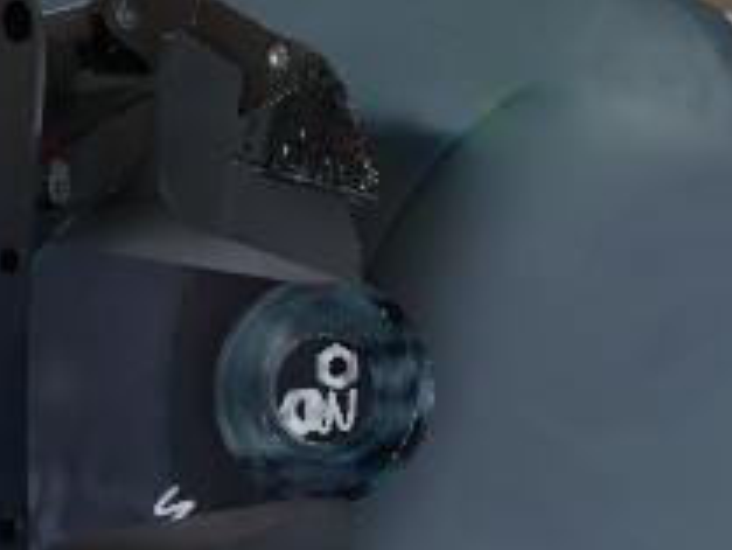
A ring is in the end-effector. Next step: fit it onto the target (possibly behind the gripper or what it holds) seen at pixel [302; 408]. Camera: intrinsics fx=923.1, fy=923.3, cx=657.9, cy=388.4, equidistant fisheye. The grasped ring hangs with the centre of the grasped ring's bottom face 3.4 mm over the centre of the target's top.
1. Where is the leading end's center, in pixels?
[325, 390]

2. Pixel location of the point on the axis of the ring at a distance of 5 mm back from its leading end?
[320, 389]

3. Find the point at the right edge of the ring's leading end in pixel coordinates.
[434, 390]

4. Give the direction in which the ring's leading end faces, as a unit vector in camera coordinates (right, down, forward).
[-0.13, 0.02, 0.99]

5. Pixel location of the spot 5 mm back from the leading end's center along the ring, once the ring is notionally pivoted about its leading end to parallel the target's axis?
[322, 389]

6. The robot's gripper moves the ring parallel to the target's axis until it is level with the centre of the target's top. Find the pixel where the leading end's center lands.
[328, 390]

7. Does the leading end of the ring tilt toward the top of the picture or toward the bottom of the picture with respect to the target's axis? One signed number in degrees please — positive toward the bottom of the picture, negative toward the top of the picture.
0

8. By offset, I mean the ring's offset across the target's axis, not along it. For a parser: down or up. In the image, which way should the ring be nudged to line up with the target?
down

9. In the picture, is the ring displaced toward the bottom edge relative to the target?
No

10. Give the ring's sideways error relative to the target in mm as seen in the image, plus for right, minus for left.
+5.8 mm
